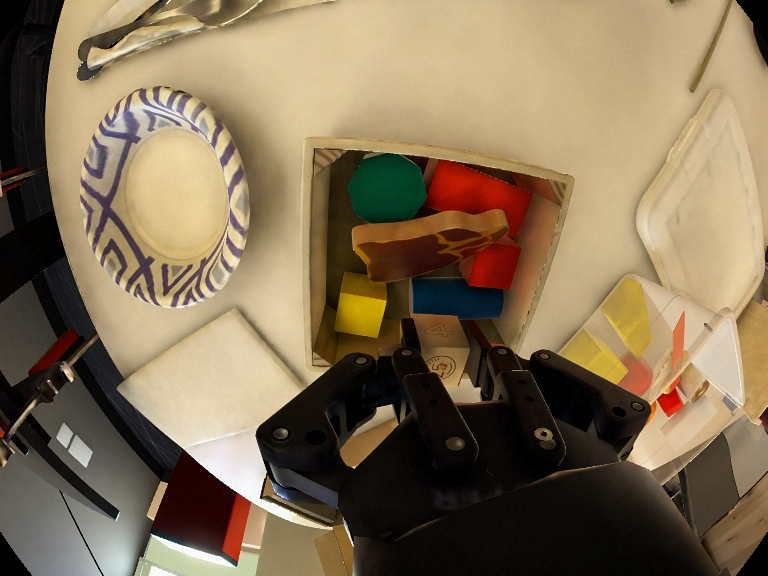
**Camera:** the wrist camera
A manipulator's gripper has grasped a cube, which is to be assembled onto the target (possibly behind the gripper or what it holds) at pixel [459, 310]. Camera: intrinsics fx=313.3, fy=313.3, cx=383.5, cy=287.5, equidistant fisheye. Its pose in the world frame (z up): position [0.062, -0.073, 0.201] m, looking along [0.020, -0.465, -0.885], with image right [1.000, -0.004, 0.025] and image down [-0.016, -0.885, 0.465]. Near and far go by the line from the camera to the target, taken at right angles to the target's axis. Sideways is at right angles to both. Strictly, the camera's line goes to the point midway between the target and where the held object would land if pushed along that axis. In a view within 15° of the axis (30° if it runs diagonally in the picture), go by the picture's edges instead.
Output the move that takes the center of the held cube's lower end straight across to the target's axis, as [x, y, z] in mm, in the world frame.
[22.6, 4.6, 0.0]
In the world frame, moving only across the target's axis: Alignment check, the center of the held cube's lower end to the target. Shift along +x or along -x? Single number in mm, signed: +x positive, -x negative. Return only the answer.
23
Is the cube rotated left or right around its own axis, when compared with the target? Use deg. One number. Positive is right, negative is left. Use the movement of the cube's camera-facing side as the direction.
6
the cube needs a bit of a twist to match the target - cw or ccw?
ccw
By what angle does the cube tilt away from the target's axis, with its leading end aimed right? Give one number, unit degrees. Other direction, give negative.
0
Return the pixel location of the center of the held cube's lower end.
[429, 334]
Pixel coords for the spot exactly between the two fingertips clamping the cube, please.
[435, 334]
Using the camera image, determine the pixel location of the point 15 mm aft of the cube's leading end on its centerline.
[433, 350]
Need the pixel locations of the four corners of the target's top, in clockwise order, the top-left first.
[413, 303], [504, 301], [501, 315], [412, 318]
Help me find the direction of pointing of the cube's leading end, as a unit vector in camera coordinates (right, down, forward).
[-0.04, -0.49, 0.87]
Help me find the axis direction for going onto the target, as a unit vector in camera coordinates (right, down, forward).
[-0.02, -0.47, 0.88]
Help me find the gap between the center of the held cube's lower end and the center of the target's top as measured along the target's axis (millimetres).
19
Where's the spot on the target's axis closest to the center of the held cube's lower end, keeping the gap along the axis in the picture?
[466, 326]
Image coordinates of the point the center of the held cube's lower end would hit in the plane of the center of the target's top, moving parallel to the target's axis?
[425, 317]
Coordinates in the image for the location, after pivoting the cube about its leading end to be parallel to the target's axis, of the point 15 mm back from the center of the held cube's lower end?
[433, 349]
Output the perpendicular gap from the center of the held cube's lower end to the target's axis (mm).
23
